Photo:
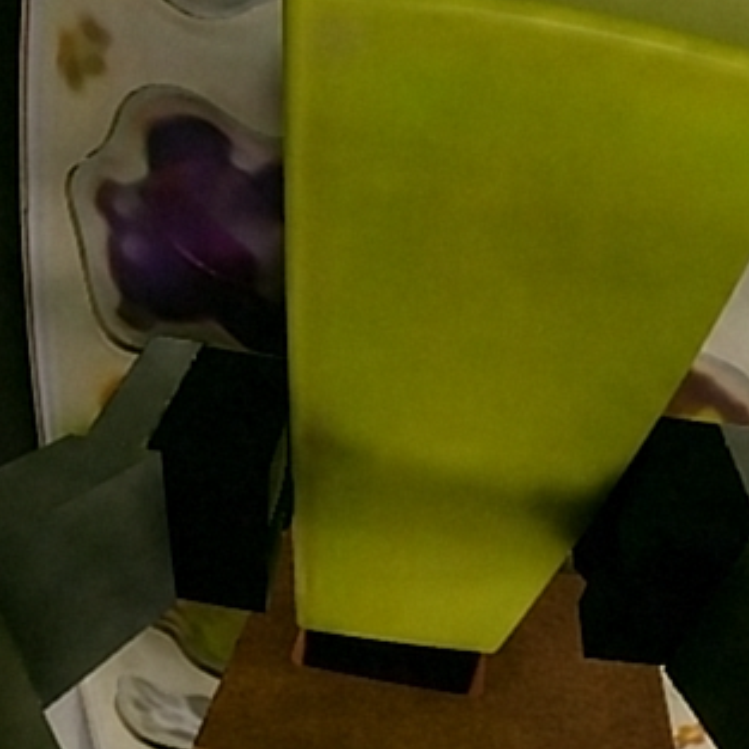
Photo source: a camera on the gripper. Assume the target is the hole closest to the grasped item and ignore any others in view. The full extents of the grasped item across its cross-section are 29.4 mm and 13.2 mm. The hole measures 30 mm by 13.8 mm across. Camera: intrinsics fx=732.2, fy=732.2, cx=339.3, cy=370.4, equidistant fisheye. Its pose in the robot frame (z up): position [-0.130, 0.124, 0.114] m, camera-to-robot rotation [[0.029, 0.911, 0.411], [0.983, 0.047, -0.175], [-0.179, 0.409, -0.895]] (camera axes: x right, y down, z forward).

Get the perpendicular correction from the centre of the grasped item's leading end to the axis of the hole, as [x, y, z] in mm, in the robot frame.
[0.0, 0.1, -1.5]
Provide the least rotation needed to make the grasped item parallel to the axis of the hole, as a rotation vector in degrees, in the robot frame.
[-3, -25, 2]
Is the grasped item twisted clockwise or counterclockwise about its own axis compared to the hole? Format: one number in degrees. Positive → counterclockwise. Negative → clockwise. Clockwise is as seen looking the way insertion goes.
4
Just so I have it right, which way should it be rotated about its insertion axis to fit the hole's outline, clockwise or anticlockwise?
Clockwise
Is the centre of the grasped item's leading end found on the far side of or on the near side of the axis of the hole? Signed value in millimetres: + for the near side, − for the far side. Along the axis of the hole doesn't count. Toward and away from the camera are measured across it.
2
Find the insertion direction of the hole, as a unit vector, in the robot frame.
[0.99, -0.13, 0.00]
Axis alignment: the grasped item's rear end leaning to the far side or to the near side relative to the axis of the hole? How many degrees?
near side, 26°
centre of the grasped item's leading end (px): (401, 602)
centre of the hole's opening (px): (392, 649)
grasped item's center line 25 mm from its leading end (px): (425, 527)
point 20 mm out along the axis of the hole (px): (411, 555)
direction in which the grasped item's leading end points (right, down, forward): [-0.04, 0.63, 0.78]
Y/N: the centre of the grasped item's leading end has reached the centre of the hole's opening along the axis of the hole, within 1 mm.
no
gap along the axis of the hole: 12 mm
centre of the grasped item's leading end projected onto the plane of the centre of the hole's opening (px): (390, 656)
